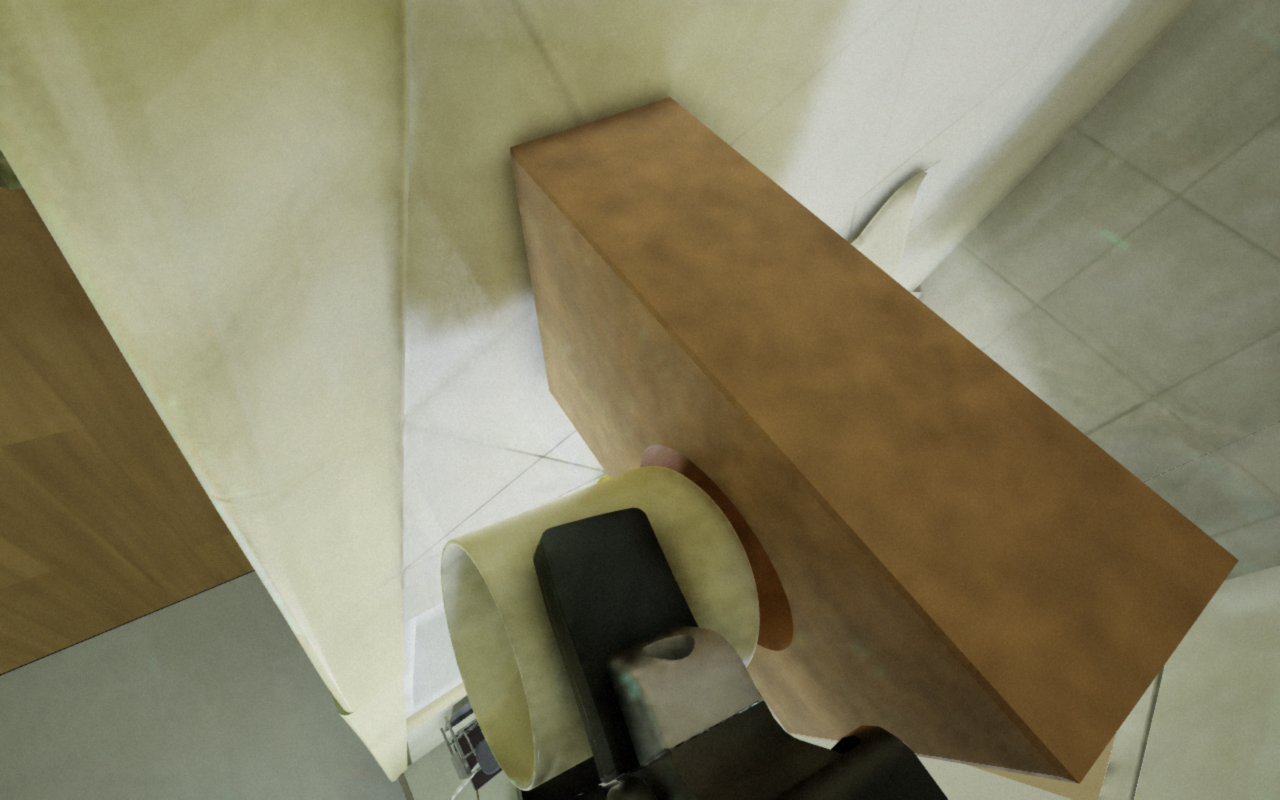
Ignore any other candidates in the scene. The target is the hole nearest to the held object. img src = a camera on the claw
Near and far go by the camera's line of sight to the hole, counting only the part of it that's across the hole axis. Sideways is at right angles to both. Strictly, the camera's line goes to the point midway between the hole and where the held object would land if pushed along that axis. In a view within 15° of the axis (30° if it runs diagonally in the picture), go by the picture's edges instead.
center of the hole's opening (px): (704, 545)
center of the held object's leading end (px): (674, 570)
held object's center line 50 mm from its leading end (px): (491, 665)
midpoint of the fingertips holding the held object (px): (548, 575)
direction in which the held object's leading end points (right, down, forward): [0.79, -0.19, 0.58]
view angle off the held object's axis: 57 degrees
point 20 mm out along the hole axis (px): (644, 588)
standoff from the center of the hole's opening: 11.0 mm
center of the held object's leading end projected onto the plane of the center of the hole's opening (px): (706, 546)
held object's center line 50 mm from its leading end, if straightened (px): (500, 696)
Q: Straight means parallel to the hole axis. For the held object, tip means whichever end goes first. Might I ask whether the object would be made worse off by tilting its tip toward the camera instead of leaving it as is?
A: No
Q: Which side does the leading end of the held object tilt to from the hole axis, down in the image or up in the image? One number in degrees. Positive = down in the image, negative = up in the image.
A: 7
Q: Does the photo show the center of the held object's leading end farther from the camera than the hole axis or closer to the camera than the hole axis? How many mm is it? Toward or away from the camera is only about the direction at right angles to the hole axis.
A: closer, 0.9 mm
